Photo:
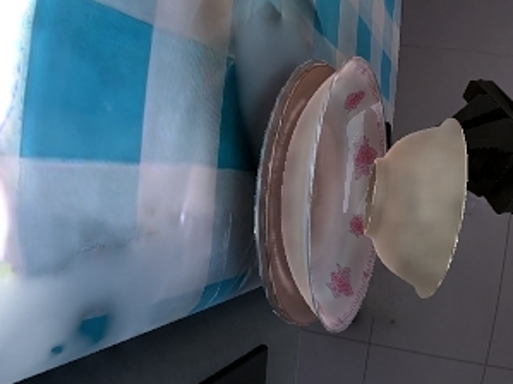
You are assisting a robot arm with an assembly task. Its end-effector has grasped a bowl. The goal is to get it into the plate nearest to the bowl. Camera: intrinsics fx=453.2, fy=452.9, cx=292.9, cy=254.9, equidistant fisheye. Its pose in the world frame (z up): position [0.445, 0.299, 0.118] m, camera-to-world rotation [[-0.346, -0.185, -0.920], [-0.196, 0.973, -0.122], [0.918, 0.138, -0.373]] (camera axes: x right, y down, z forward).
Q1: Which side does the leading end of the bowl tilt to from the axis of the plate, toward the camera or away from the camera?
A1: Toward
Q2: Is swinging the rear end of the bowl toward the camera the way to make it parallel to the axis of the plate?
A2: Yes
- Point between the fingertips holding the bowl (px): x=414, y=149
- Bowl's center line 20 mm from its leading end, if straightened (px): x=401, y=200
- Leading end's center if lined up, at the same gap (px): x=373, y=195
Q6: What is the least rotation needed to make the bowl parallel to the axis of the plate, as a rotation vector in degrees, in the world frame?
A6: [-2, 19, 0]
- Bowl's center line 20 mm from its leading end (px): x=401, y=201
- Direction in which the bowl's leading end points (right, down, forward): [-0.99, -0.15, 0.05]
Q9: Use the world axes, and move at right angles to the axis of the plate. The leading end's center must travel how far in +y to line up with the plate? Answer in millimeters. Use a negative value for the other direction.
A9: -3.4
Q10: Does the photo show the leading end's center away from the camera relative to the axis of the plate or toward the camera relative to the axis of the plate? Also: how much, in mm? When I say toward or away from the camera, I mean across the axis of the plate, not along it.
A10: Hard to tell from this view: somewhere between 26.0 mm toward and 7.0 mm toward. I'd look again from closer, or from another side.
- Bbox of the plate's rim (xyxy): [309, 60, 386, 325]
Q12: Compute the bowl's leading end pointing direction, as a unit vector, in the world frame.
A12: [0.33, 0.04, -0.94]
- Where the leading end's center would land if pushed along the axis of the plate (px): x=353, y=194
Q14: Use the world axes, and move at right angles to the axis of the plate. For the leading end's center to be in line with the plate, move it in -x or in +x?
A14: -x
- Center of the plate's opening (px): x=357, y=194
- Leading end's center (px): x=370, y=196
